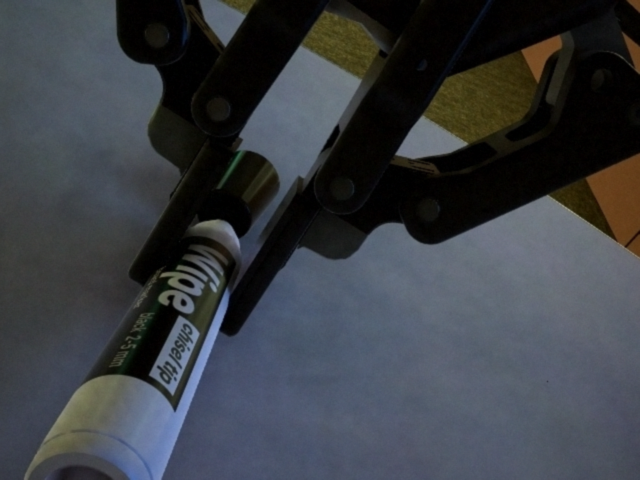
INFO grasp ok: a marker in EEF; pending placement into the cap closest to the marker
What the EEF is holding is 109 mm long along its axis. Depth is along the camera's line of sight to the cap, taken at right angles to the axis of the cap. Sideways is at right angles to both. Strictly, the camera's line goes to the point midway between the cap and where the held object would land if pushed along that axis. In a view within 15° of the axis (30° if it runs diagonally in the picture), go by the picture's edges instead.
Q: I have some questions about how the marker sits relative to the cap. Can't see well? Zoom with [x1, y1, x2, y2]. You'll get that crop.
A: [80, 140, 330, 390]
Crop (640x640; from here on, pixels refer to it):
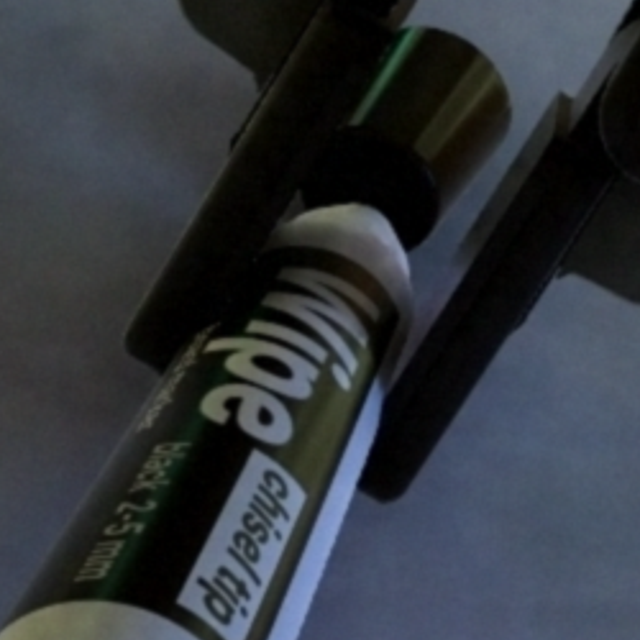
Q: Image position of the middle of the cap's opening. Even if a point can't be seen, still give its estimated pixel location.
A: [367, 194]
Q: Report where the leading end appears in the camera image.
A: [356, 239]
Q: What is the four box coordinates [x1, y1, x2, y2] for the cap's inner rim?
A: [305, 135, 431, 251]
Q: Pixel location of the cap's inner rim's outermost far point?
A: [338, 238]
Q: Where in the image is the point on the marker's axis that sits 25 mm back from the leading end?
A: [309, 331]
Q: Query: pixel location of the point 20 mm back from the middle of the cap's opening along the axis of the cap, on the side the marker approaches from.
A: [300, 292]
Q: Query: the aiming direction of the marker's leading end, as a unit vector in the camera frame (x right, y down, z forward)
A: [0.06, -0.36, 0.93]
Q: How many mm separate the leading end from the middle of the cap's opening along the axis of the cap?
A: 7.6 mm
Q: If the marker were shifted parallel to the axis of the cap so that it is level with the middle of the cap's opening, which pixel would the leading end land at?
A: [380, 203]
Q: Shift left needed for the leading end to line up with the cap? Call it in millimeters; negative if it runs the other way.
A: 1.7
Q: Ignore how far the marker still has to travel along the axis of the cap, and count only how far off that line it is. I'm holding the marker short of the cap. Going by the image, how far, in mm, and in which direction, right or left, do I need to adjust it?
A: 1.7 mm, left
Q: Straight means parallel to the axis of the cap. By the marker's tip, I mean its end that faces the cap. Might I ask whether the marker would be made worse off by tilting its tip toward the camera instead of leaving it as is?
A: No
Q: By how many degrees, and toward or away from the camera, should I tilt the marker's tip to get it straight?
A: 15.1 degrees, toward the camera.
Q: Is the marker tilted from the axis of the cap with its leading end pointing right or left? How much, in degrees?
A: 2.6° left
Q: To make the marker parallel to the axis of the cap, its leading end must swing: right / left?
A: right
